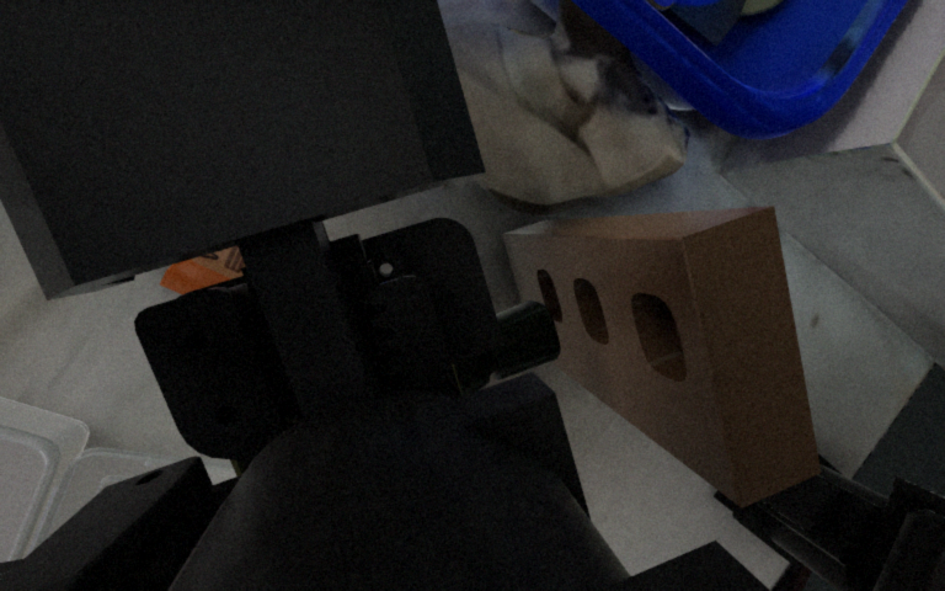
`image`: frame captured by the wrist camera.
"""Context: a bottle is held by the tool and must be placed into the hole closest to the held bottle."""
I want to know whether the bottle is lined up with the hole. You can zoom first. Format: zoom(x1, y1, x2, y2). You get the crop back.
zoom(380, 150, 650, 420)
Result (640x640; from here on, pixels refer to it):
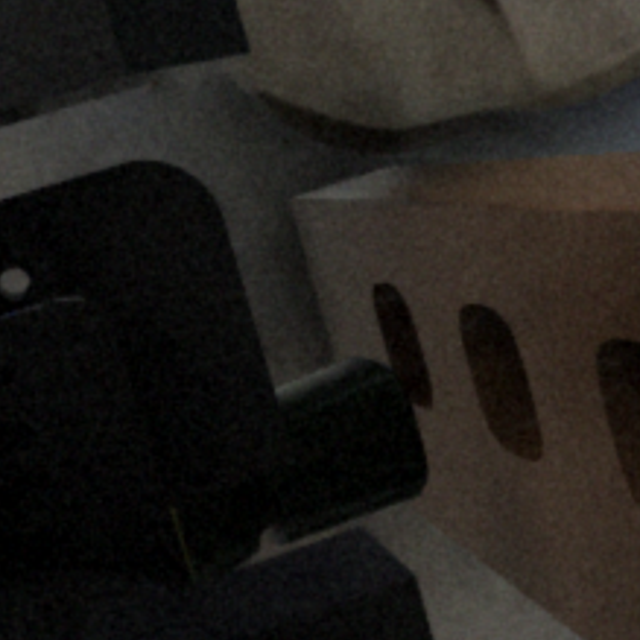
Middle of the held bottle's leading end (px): [394, 422]
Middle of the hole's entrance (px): [499, 381]
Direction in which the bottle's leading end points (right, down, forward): [0.91, -0.31, 0.26]
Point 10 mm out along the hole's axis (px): [441, 402]
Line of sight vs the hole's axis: 69.2 degrees
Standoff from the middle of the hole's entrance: 1.8 cm
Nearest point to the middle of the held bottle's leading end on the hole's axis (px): [395, 418]
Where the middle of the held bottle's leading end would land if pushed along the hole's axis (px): [496, 385]

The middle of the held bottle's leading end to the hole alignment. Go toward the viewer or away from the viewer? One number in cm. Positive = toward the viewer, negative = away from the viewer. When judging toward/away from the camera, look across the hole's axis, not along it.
0.2

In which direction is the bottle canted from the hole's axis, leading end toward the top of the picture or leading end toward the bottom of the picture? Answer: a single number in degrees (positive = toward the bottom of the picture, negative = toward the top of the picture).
-1.1

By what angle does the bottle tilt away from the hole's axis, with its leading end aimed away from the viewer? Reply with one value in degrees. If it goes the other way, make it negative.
7.0

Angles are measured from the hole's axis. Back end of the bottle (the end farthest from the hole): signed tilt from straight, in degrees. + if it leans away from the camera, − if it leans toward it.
-7.0°

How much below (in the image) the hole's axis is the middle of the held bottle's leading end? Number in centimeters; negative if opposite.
0.0
